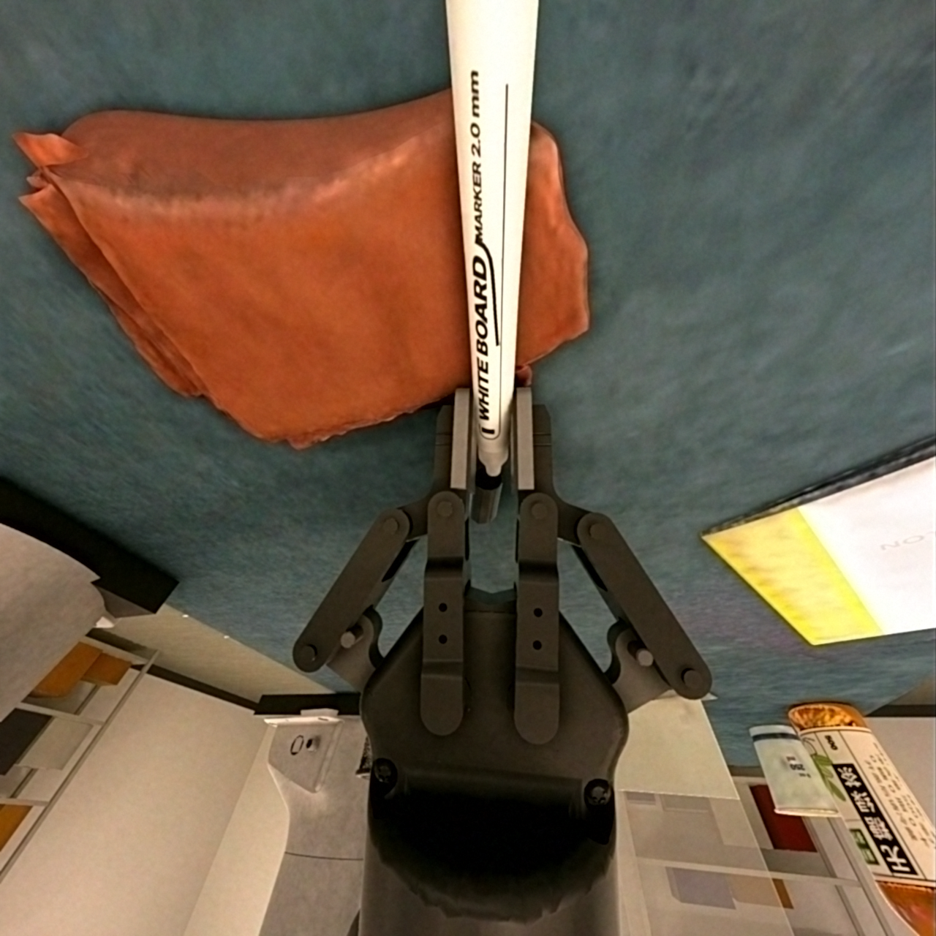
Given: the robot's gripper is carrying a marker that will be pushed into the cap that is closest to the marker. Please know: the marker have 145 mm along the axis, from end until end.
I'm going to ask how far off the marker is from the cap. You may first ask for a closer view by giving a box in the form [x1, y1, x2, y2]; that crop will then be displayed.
[440, 410, 540, 510]
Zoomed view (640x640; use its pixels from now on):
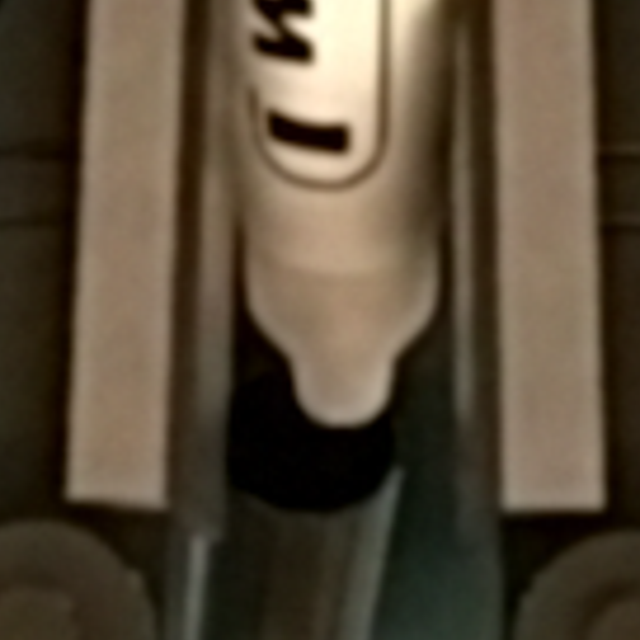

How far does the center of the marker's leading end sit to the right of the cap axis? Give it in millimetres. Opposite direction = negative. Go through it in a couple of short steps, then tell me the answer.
Leading end at (342, 440), cap at (303, 438)
Gap along the axis ≈ 3.5 mm
Pushed straight in, it lands at (337, 469)
Its miss has a component of 38.3 px to the right
Scale that way ≈ 13.17 px/mm
Offset = 38.3 / 13.17 = 2.9 mm
=> 2.9

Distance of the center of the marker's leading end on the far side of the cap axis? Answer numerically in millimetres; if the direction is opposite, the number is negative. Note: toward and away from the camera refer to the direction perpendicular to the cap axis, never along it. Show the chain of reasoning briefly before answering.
Leading end at (342, 440), cap at (303, 438)
Gap along the axis ≈ 3.5 mm
Pushed straight in, it lands at (337, 469)
Its miss has a component of 24.6 px nearer to the camera
Scale that way ≈ 10.26 px/mm
Offset = 24.6 / 10.26 = 2.4 mm
=> -2.4
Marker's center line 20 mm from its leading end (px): (341, 258)
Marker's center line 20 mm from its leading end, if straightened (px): (374, 255)
